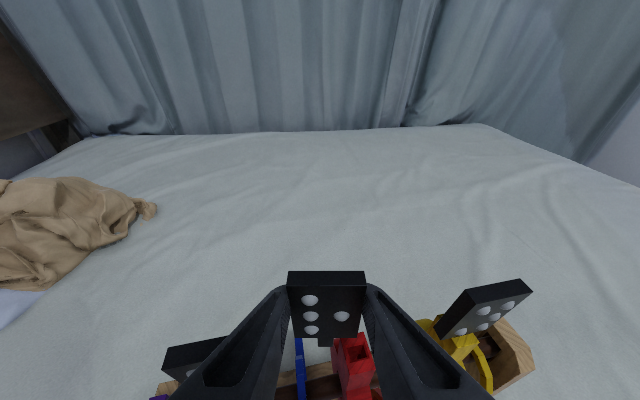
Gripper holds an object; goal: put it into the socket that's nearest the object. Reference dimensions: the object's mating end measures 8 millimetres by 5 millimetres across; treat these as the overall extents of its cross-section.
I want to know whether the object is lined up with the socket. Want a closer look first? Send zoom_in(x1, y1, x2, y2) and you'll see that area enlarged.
zoom_in(250, 280, 370, 400)
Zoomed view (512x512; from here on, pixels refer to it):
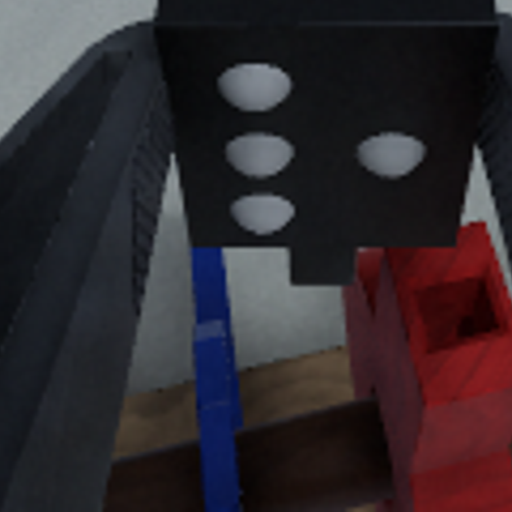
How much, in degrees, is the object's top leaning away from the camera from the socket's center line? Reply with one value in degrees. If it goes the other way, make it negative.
0
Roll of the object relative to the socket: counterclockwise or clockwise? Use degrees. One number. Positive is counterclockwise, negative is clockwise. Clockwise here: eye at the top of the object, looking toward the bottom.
-11
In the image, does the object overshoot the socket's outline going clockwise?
Yes.
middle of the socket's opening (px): (456, 306)
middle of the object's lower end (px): (321, 272)
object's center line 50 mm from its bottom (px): (325, 37)
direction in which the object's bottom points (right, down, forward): [0.01, 0.82, 0.57]
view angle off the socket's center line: 21°
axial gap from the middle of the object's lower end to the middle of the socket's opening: 3 mm
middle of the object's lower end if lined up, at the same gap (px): (459, 295)
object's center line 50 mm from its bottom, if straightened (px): (330, 40)
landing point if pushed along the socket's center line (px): (321, 283)
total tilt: 1°
